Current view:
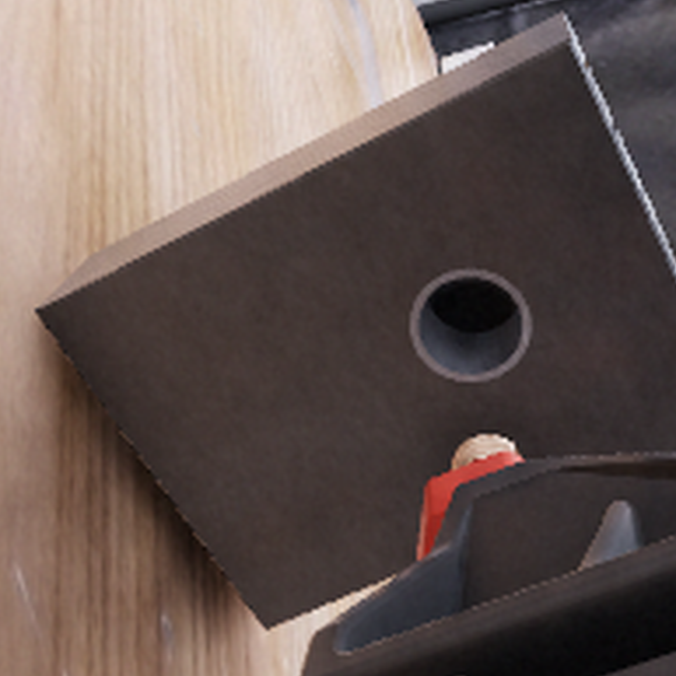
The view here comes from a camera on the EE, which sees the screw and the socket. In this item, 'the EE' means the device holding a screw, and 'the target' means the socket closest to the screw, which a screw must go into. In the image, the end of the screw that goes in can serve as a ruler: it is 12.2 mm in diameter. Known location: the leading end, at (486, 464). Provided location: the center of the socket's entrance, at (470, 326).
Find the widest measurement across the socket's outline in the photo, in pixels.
105 px
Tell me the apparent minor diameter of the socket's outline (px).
97 px
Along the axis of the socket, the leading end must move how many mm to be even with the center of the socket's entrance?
6.9 mm
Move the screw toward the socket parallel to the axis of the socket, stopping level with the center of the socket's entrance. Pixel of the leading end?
(487, 445)
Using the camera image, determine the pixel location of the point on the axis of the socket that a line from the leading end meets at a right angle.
(469, 342)
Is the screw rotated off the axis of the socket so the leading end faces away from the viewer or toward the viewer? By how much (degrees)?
Hard to tell from this view: probably between 21.0 deg toward and 10.0 deg away. A closer look or another angle would help.
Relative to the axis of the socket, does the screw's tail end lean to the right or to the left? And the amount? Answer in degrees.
Hard to tell from this view: probably between 3.0 deg left and 28.0 deg right. I'd look again from closer, or from another side.
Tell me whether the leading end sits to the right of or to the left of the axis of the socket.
right
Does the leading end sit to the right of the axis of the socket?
yes
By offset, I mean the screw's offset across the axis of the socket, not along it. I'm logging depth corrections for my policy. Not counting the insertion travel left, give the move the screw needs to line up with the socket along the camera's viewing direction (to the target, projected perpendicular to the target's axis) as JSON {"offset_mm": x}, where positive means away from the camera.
{"offset_mm": -22.6}
